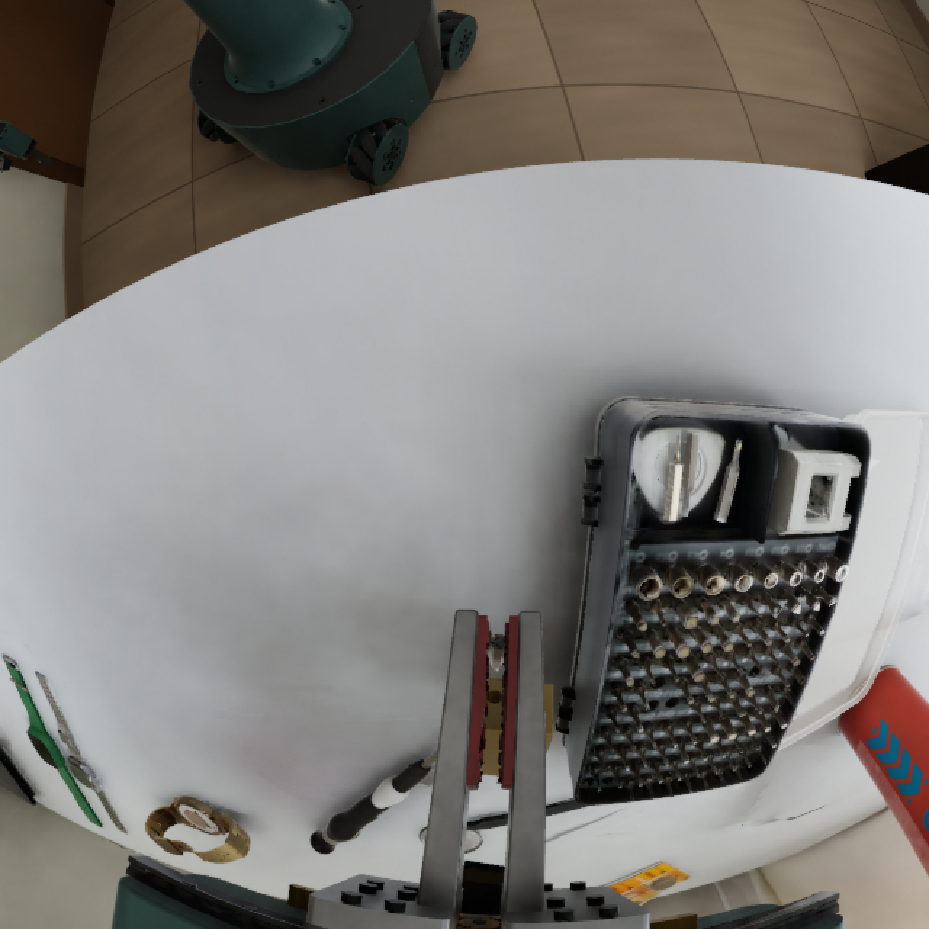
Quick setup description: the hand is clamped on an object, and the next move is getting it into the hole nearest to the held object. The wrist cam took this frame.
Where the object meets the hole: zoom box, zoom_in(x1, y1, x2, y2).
zoom_in(420, 560, 600, 740)
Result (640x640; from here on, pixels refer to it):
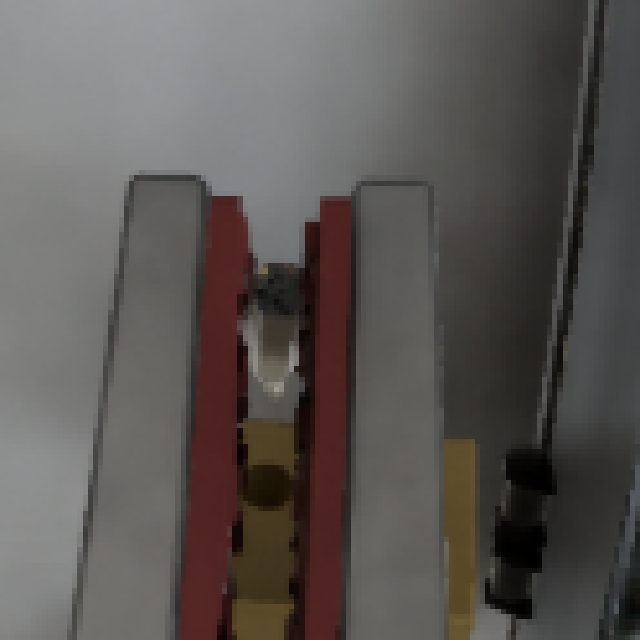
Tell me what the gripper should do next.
Tilt the object's rear end 20° away from the camera, pivoting on its leading end. Shift the object 0.7 mm right. Then slide it straight in.
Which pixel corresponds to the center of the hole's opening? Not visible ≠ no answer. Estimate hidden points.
(266, 486)
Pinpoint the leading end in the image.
(269, 388)
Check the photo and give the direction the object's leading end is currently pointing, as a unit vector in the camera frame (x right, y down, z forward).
[0.03, 0.67, 0.74]
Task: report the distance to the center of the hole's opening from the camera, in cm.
15.4 cm
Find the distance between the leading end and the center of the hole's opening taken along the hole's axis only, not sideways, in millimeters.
14.9 mm
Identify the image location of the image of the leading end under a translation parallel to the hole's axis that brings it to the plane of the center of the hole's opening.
(259, 482)
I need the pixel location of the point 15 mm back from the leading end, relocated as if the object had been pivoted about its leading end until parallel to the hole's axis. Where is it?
(281, 277)
